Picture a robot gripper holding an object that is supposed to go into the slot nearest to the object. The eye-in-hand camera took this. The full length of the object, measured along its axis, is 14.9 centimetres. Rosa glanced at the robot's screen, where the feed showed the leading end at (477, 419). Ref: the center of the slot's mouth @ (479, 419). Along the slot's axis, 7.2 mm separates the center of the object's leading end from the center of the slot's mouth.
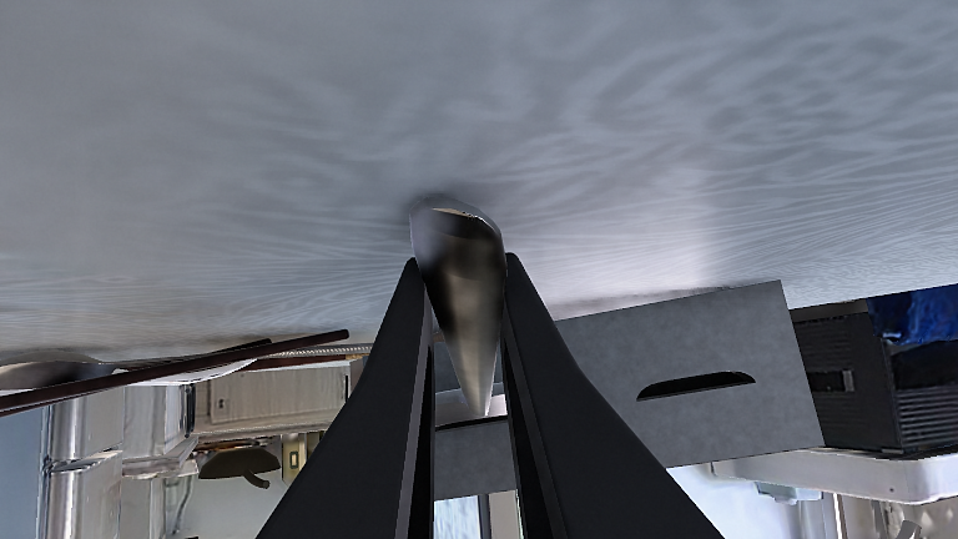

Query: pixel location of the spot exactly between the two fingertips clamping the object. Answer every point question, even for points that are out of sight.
(462, 274)

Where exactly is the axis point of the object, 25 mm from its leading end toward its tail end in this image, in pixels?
(476, 407)

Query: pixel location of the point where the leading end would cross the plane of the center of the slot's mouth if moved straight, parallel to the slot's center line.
(481, 417)

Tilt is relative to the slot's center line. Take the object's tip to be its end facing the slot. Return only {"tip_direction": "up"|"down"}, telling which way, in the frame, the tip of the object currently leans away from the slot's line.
{"tip_direction": "down"}

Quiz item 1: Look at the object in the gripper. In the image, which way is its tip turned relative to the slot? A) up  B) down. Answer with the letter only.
B

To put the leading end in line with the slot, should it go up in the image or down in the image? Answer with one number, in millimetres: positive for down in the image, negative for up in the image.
1
